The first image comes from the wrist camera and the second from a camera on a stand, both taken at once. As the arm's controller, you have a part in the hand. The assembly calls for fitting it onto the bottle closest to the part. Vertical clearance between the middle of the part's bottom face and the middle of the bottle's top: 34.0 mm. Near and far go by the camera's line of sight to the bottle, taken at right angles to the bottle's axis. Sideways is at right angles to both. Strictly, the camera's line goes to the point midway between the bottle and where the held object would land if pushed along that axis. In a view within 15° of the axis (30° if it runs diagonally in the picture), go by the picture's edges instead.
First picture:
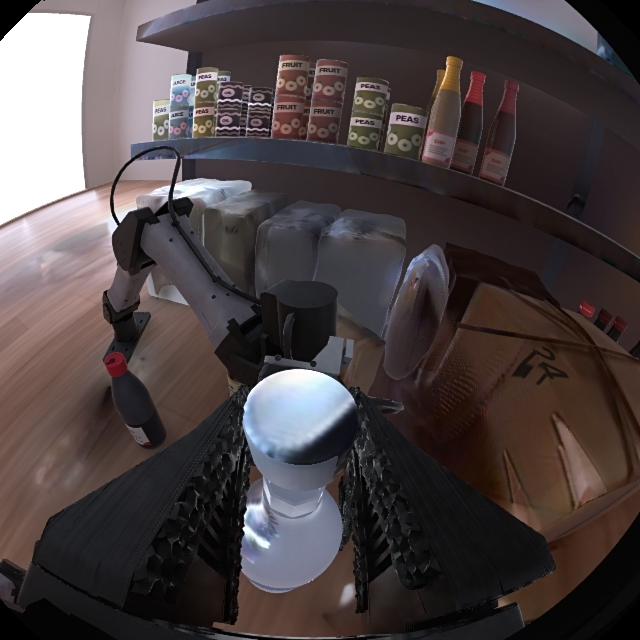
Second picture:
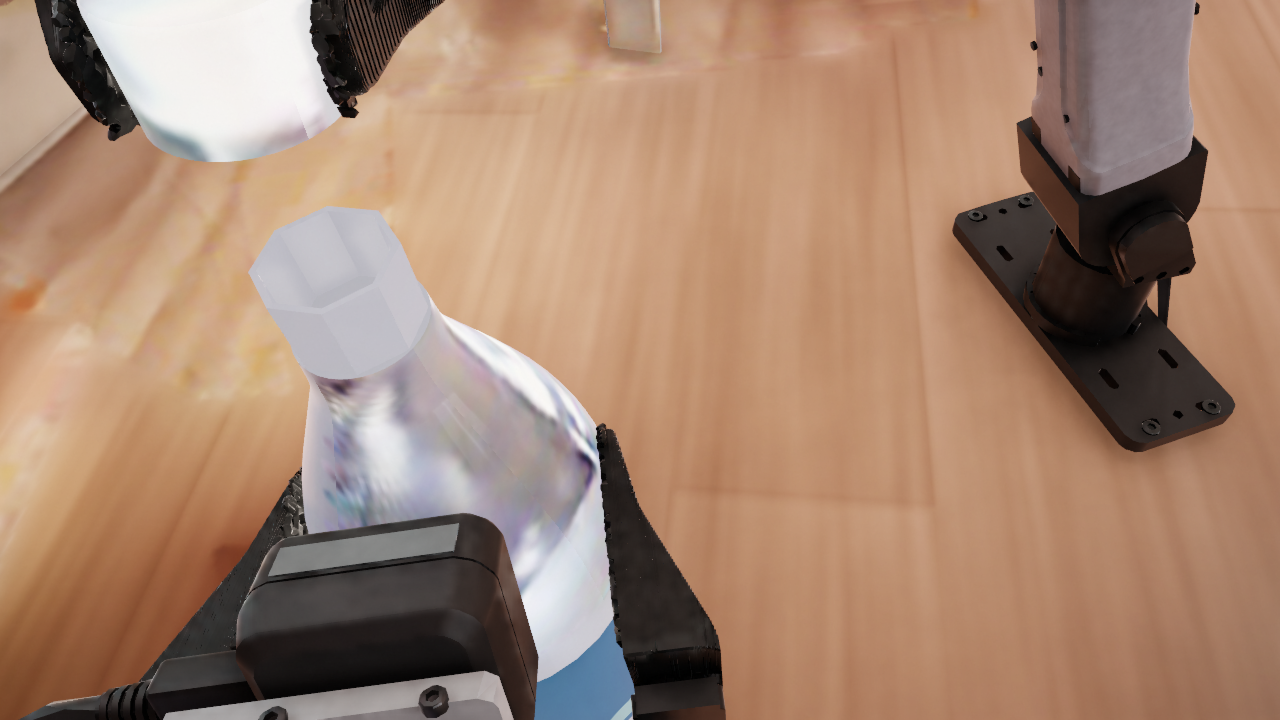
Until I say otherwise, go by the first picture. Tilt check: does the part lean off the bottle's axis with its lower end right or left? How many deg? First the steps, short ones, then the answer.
Lower end at [300, 446]
20 mm back along its center line: [299, 415]
If it were straight, that would be at [304, 413]
The difference has a component of 4.7 px left
At about 3.35 px/mm, that's 4.7 / 3.35 = 1.4 mm
Its top leans asin(1.4 / 20) = 4° that way, so its lower end points right
Final answer: Right, 4°
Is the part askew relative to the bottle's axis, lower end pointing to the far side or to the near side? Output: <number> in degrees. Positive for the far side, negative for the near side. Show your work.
If it were straight, the part would be seen about 30° from end-on
It's seen about 28° from end-on
Its top leans 30 - 28 = 2° to the near side, so its lower end points to the far side
Final answer: 2
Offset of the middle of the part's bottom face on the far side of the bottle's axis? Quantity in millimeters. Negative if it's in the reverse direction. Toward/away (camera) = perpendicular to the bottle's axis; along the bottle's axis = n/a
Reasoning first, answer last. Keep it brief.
The first picture: lower end at [300, 446], bottle at [295, 475]
The second picture: lower end at [252, 102], bottle at [326, 257]
Let g be the gap along the axis, d the offset away from the first picture's camera, and s the offset to the right in the first picture
s ≈ 0.3 mm
In the first picture it looks 10.7 mm out along the axis: 0.4 g + 0.92 d = 10.7
In the second picture it looks 27.9 mm out along the axis: 0.76 g - 0.59 d + 0.28 s = 27.9
Solving: g = 34.1 mm, d = -3.2 mm
Final answer: -3.2
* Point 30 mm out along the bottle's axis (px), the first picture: [299, 443]
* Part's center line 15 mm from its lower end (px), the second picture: [217, 18]
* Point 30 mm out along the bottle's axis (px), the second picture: [261, 134]
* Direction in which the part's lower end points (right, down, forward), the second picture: [0.02, 0.64, 0.77]
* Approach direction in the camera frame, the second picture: [0.08, 0.60, 0.79]
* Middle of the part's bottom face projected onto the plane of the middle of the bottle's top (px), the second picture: [326, 245]
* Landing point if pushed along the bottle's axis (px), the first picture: [294, 481]
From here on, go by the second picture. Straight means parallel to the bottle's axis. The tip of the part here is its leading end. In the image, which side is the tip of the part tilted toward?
Left
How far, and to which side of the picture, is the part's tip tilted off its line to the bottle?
5° to the left
